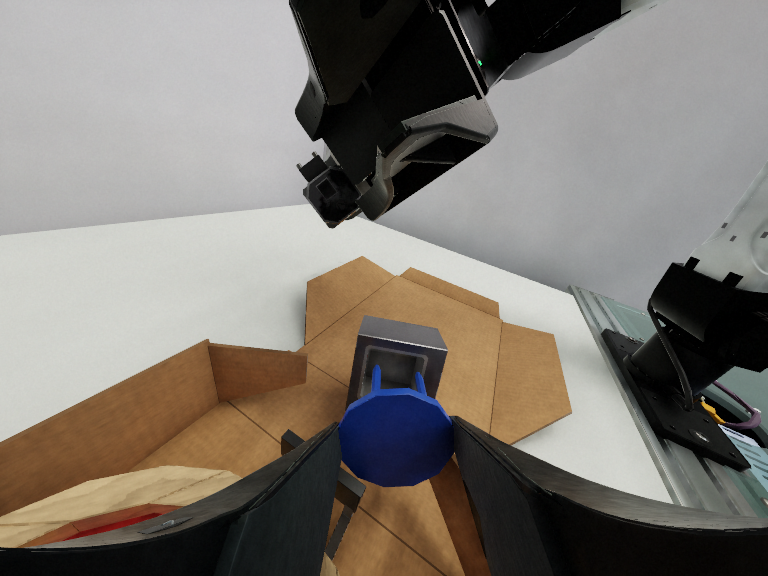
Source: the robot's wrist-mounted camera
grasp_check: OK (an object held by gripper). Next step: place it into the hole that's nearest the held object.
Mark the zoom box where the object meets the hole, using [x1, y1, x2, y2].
[310, 340, 470, 500]
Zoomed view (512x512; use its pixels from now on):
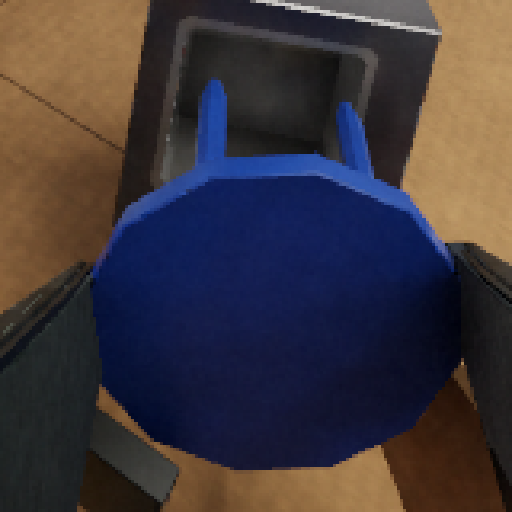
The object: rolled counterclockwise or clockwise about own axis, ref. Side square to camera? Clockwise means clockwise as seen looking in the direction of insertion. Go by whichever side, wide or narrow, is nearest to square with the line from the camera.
Clockwise
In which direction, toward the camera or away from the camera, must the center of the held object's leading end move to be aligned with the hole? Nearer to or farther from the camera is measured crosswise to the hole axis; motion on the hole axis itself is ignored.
Toward
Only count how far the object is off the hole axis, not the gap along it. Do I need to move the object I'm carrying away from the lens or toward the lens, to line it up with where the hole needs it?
I need to move it toward the lens.
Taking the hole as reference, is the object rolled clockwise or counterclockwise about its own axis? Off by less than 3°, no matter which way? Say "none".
none
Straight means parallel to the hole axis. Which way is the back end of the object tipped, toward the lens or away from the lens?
Away from the lens
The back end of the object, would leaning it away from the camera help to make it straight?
No
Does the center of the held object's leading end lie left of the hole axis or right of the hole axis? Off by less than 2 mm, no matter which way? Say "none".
none
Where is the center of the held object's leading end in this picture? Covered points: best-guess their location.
[266, 149]
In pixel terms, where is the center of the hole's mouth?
[261, 122]
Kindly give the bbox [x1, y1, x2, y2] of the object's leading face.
[182, 75, 353, 220]
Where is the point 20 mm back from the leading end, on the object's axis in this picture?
[269, 232]
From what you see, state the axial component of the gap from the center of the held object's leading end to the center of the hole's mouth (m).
0.0015
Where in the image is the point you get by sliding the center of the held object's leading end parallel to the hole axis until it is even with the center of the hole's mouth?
[266, 145]
